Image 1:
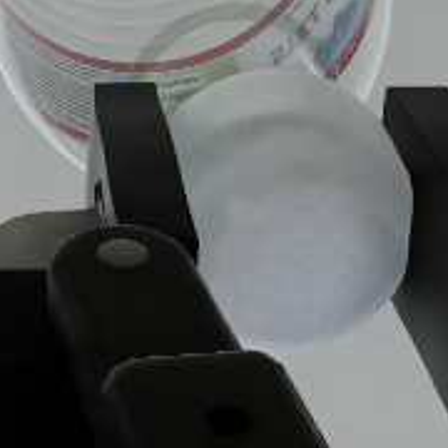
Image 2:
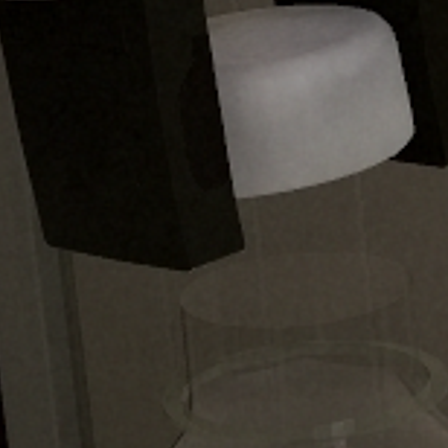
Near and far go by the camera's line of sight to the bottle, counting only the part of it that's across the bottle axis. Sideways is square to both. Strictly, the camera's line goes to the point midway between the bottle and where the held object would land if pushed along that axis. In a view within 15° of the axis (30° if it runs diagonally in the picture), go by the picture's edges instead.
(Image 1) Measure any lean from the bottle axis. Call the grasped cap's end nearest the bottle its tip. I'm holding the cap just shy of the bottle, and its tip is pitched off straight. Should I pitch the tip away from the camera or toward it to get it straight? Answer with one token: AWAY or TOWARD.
TOWARD

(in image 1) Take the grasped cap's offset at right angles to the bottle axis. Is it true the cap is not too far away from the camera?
Yes
